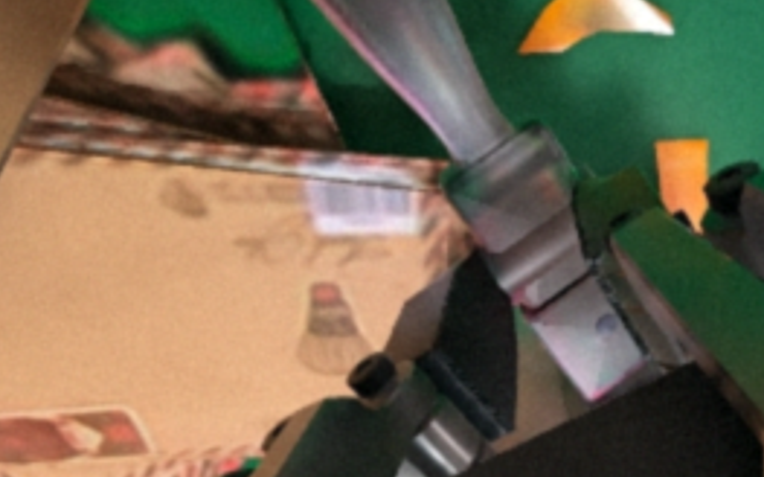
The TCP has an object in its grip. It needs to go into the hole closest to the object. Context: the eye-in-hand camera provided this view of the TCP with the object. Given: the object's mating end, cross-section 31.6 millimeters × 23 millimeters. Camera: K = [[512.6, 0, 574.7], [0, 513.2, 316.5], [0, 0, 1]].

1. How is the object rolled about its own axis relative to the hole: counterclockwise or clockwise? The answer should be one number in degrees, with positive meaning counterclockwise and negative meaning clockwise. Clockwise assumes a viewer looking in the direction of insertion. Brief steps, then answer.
Across its leading end, its midline runs from x=577, y=384 to x=666, y=320
Matched to the hole, that would run from x=575, y=377 to x=671, y=325
So it's rolled about 12° counterclockwise
So: 12
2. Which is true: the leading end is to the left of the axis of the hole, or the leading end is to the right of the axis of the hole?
left
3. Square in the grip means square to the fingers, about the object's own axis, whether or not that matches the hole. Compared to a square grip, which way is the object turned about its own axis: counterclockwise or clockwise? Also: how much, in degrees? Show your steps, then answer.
Across its leading end, its midline runs from x=577, y=384 to x=666, y=320
Square in the fingers, that would run from x=575, y=376 to x=671, y=326
So it's rolled about 14° counterclockwise
So: counterclockwise, 14°
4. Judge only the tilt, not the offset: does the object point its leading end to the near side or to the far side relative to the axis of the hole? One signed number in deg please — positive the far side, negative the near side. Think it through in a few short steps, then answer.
Leading end at x=622, y=352
50 mm back along its center line: x=526, y=209
If it were straight, that would be at x=527, y=213
The difference has a component of 4.6 px to the far side
At about 1.59 px/mm, that's 4.6 / 1.59 = 2.9 mm
Its back end leans asin(2.9 / 50) = 3° that way, so its leading end points to the near side
So: -3
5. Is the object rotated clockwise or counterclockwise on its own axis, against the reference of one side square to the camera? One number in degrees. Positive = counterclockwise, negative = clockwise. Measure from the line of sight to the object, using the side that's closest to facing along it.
3
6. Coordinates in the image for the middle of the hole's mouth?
x=628, y=347
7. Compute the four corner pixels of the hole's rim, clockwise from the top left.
x=567, y=347, x=671, y=290, x=704, y=347, x=581, y=410
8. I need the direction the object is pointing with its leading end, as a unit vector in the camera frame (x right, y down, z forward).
[0.50, 0.71, 0.50]
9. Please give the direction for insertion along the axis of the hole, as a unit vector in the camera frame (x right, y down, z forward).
[0.49, 0.67, 0.55]
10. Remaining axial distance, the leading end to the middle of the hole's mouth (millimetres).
1.6 mm
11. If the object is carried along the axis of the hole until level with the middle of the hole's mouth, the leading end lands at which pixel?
x=624, y=355
